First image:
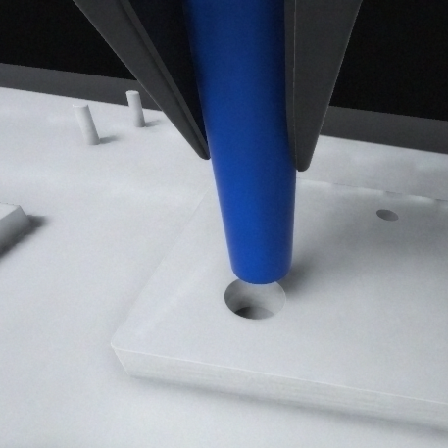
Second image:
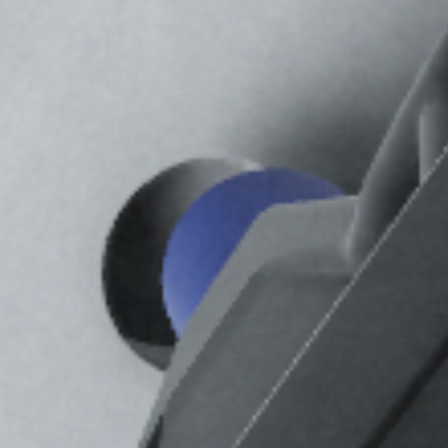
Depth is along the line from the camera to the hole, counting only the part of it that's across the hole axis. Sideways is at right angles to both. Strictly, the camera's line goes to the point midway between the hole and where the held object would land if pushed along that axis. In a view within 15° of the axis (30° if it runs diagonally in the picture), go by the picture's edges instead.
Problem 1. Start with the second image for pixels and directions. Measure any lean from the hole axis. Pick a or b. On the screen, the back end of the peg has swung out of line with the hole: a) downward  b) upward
a

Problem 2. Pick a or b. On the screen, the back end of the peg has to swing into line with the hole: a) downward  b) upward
b

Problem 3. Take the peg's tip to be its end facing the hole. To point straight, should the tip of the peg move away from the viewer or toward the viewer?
toward

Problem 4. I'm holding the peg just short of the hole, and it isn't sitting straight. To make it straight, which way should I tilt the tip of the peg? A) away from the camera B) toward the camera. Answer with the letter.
B

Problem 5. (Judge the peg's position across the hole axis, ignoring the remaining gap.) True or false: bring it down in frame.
True
